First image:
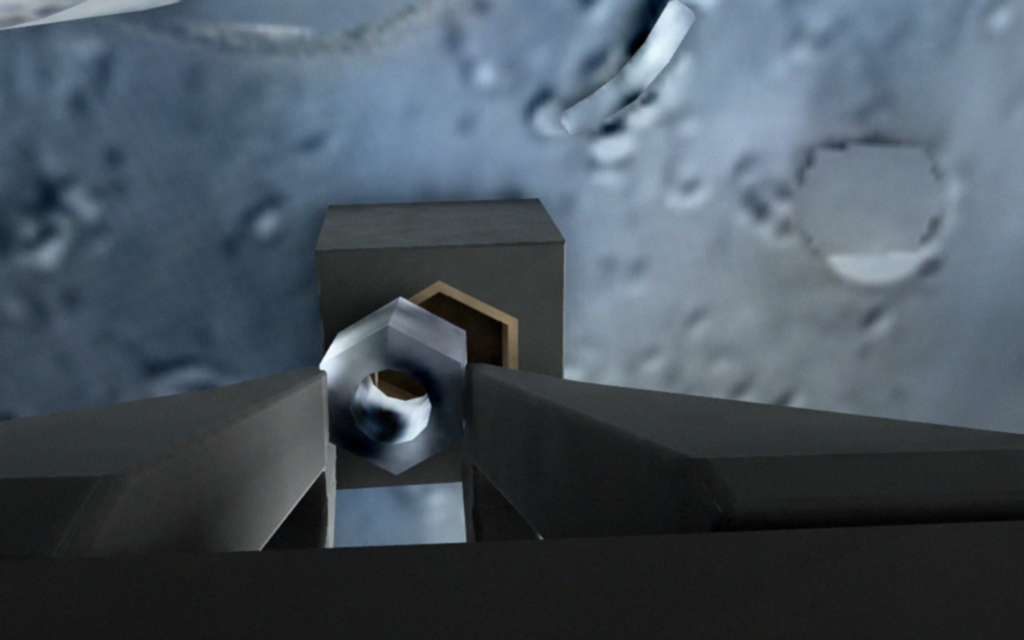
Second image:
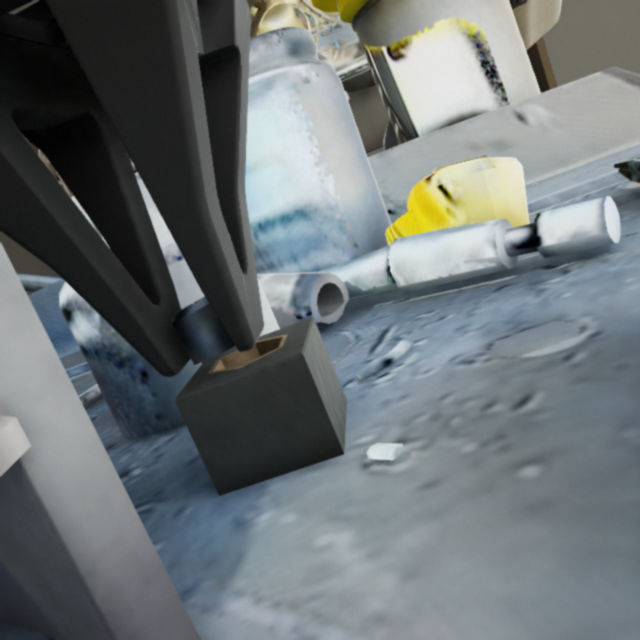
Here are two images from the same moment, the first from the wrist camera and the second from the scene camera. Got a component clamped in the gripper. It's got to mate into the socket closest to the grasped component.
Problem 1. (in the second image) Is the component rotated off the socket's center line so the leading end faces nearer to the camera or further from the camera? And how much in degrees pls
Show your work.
If it were straight, the component would be seen about 79° from end-on
It's seen about 84° from end-on
Its tail end leans 84 - 79 = 5° further from the camera, so its leading end points nearer to the camera
Final answer: Nearer, 5°
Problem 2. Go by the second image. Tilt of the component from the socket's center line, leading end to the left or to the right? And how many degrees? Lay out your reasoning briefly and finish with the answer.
Leading end at (226, 346)
10 mm back along its center line: (205, 308)
If it were straight, that would be at (209, 307)
The difference has a component of 4.2 px to the left
At about 4.4 px/mm, that's 4.2 / 4.4 = 1.0 mm
Its tail end leans asin(1.0 / 10) = 6° that way, so its leading end points to the right
Final answer: Right, 6°
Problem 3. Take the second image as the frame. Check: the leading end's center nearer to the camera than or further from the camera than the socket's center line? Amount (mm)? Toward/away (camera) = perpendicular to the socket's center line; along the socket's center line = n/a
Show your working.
The second image: leading end at (226, 346), socket at (248, 353)
The first image: leading end at (403, 366), socket at (442, 364)
Let g be the gap along the axis, d the offset away from the second image's camera, and s the offset to the right in the second image
s ≈ -4.0 mm
In the second image it looks 3.5 mm out along the axis: 0.98 g + 0.21 d = 3.5
In the first image it looks -0.2 mm out along the axis: 0.38 g - 0.9 d - 0.19 s = -0.2
Solving: g = 3.1 mm, d = 2.4 mm
Final answer: Further, 2.4 mm
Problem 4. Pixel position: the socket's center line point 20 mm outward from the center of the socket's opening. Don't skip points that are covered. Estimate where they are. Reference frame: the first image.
(450, 439)
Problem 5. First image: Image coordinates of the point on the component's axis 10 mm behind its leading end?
(393, 398)
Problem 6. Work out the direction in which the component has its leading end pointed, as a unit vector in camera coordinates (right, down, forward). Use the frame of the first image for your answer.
[0.00, -0.29, 0.96]
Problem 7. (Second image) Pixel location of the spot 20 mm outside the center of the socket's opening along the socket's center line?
(213, 273)
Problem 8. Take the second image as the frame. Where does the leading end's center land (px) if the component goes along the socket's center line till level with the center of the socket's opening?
(231, 358)
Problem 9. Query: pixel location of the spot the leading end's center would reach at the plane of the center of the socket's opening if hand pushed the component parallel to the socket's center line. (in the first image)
(403, 357)
